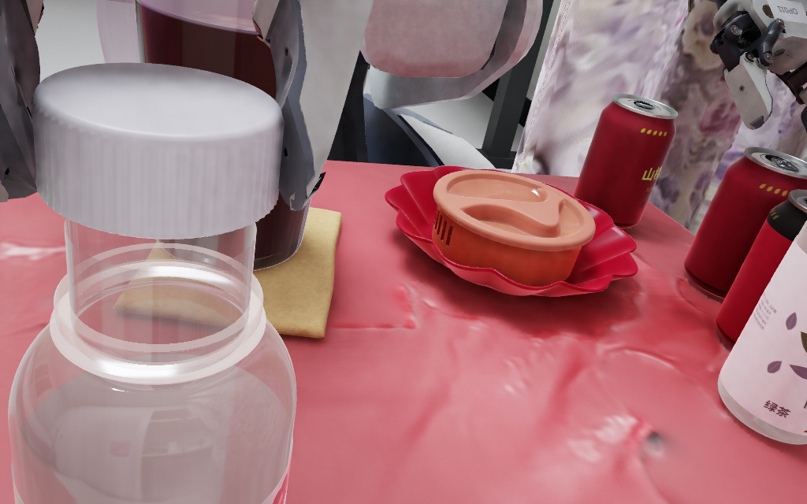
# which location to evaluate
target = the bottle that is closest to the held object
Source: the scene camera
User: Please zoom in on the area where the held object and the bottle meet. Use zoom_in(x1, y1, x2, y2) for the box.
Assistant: zoom_in(0, 74, 430, 504)
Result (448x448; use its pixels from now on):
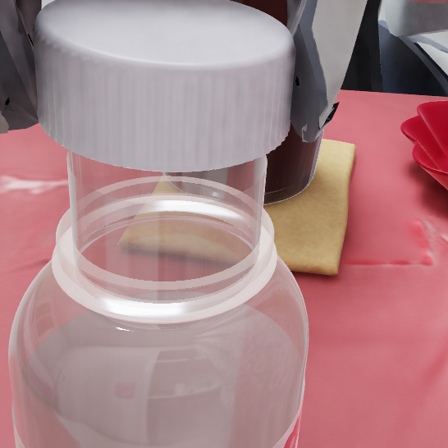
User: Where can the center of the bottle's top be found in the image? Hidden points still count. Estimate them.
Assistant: (170, 225)
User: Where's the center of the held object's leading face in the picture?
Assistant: (171, 116)
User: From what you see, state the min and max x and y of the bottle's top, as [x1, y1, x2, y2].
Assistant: [55, 174, 275, 291]
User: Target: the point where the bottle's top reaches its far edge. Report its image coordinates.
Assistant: (171, 174)
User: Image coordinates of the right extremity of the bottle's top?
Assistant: (274, 225)
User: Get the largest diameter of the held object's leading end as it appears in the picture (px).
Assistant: 251
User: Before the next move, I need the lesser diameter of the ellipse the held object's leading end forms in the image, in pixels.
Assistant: 101
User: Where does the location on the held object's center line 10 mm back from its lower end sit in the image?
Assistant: (172, 64)
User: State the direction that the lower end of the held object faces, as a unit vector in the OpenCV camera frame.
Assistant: [-0.18, 0.86, 0.47]
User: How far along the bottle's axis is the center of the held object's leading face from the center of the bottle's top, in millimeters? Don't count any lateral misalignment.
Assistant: 26.6 mm
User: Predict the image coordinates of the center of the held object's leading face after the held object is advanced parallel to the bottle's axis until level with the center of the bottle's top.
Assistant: (169, 236)
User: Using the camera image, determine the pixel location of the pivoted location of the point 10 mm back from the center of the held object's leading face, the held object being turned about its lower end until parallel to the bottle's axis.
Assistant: (172, 64)
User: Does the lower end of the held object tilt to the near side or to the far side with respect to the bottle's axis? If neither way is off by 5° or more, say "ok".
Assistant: ok
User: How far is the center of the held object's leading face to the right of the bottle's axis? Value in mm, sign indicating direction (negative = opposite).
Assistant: -0.2
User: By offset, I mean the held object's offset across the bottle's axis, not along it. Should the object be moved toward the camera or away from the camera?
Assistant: away from the camera
